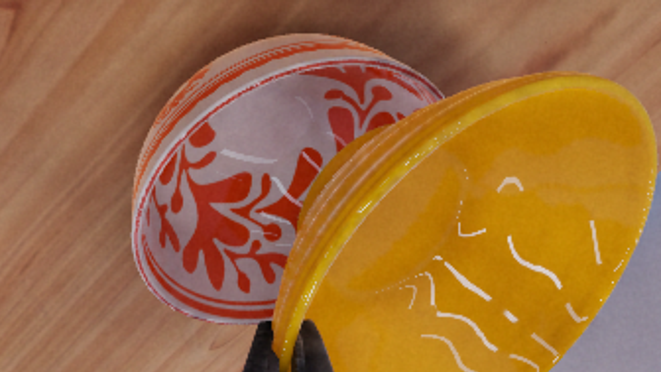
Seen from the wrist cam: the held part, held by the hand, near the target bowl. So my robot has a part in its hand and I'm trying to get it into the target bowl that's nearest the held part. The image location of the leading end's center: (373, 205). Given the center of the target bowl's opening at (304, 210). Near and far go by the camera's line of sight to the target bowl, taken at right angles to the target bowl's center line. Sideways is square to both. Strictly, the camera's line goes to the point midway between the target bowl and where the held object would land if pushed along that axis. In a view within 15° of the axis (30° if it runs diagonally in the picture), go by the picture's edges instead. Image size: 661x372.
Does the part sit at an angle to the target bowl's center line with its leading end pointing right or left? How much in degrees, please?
Left, 12°
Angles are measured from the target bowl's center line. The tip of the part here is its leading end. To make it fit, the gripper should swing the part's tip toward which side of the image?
Right
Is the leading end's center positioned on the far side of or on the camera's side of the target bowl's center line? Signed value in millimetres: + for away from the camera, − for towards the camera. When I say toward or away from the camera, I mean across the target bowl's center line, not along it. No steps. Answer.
-10
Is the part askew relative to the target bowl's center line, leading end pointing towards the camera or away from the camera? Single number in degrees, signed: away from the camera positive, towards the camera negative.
2
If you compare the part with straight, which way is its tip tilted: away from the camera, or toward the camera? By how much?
Away from the camera, 2 degrees
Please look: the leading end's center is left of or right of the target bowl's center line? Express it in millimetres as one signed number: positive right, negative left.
20
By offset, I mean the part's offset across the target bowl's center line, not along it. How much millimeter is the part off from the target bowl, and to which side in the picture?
20 mm to the right
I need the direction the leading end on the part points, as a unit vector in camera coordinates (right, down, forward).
[-0.53, -0.57, 0.63]
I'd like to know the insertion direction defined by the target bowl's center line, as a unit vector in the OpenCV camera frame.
[-0.37, -0.72, 0.59]
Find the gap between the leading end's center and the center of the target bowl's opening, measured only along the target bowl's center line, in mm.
21 mm
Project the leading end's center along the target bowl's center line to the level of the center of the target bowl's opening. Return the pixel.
(345, 161)
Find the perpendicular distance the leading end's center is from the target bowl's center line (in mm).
22 mm
